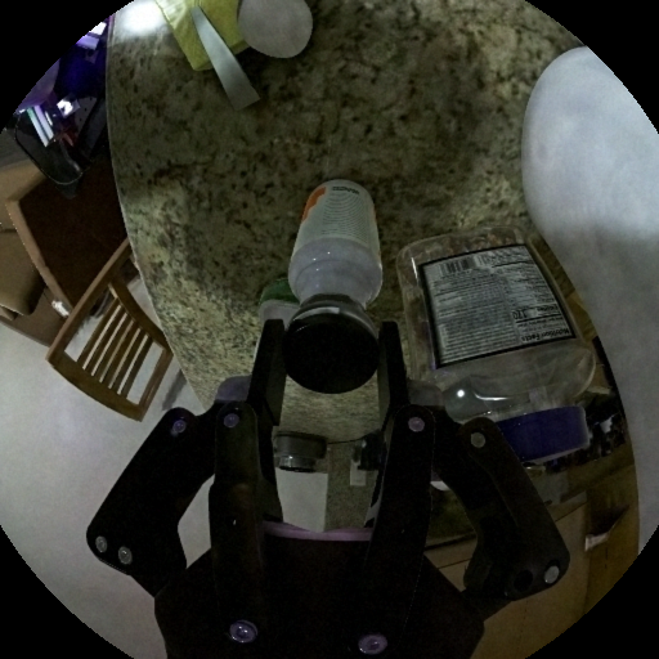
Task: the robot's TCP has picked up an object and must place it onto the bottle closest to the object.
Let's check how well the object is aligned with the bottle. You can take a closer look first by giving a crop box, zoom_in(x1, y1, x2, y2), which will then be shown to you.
zoom_in(270, 230, 430, 390)
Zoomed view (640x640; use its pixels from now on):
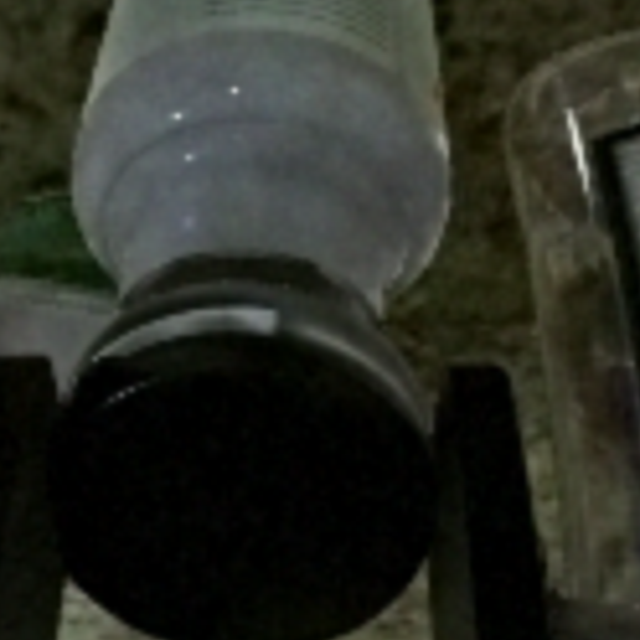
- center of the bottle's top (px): x=248, y=342
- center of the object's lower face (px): x=243, y=441
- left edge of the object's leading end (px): x=61, y=425
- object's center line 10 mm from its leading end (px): x=238, y=500
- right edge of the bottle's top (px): x=383, y=352
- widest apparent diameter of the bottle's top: 272 px
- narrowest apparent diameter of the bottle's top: 168 px
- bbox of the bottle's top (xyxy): [113, 248, 384, 418]
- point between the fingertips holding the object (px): x=239, y=424
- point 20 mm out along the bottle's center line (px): x=236, y=490
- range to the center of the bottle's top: 12.4 cm
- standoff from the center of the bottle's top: 14 mm
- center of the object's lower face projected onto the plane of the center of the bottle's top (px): x=251, y=340
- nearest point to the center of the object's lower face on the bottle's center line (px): x=240, y=443
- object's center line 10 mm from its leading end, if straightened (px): x=237, y=522
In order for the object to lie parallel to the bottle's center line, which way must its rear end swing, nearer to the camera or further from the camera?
further
